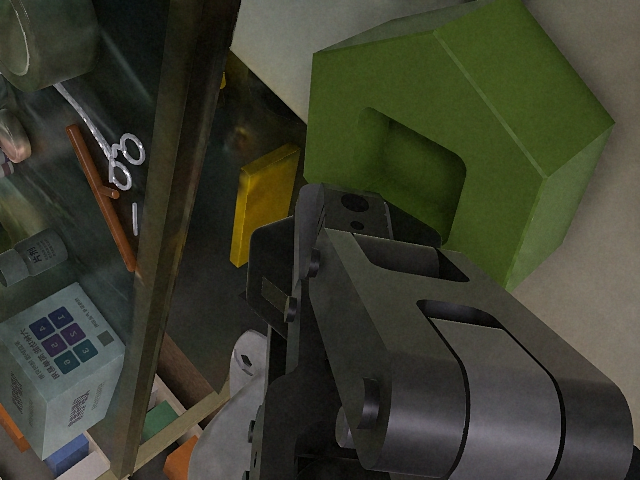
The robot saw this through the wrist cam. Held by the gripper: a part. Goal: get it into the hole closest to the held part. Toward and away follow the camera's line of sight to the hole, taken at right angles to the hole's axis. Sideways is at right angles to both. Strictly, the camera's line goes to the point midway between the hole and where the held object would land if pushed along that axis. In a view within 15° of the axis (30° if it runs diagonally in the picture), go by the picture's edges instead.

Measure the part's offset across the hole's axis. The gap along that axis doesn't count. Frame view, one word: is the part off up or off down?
down

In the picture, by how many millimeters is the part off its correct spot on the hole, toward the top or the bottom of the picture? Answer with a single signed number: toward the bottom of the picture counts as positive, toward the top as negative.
+14 mm

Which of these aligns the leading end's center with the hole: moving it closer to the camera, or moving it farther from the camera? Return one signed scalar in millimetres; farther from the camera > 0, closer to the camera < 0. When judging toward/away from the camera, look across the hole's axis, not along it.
-9

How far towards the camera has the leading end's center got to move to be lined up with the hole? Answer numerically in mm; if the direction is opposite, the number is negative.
9

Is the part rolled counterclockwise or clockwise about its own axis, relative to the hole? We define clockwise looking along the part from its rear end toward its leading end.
counterclockwise

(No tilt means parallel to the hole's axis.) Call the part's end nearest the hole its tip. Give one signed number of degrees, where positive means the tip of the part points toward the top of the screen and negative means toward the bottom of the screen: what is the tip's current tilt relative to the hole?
-10

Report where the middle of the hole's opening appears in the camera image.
(403, 177)

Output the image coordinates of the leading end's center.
(399, 245)

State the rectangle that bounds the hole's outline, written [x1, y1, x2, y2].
[348, 101, 470, 251]

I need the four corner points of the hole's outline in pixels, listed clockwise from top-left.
(360, 101), (470, 161), (444, 251), (348, 190)

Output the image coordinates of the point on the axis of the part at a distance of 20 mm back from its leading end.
(346, 268)

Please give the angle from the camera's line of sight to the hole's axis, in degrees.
47

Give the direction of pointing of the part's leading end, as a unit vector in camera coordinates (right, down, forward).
[0.74, -0.29, 0.61]

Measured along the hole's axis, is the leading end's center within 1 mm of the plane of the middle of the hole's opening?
no

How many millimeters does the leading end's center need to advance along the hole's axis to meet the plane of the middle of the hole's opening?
7 mm

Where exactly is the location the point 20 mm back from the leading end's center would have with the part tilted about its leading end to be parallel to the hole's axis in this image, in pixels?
(350, 281)

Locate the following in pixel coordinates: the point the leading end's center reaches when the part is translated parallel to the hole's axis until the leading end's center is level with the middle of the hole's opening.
(414, 234)
